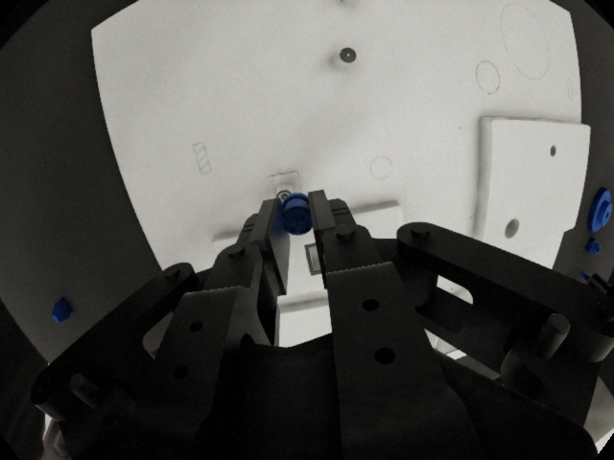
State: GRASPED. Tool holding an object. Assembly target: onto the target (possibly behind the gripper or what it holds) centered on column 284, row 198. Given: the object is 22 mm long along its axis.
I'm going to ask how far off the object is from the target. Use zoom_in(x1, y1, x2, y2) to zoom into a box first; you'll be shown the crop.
zoom_in(240, 150, 340, 250)
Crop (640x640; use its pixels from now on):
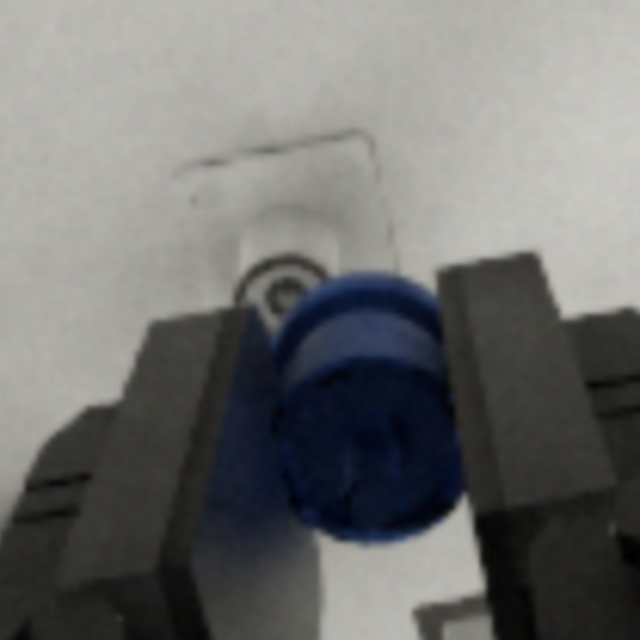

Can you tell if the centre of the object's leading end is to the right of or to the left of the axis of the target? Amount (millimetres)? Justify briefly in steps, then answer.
Leading end at [369, 364], target at [287, 307]
Gap along the axis ≈ 12.2 mm
Pushed straight on, it lands at [365, 307]
Its miss has a component of 78.1 px to the right
Scale that way ≈ 12.76 px/mm
Offset = 78.1 / 12.76 = 6.1 mm
Answer: right, 6.1 mm
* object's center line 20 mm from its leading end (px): [369, 490]
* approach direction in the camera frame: [-0.06, -0.45, 0.89]
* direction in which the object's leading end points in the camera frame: [-0.03, -0.46, 0.89]
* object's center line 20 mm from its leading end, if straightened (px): [379, 485]
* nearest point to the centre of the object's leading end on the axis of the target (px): [283, 364]
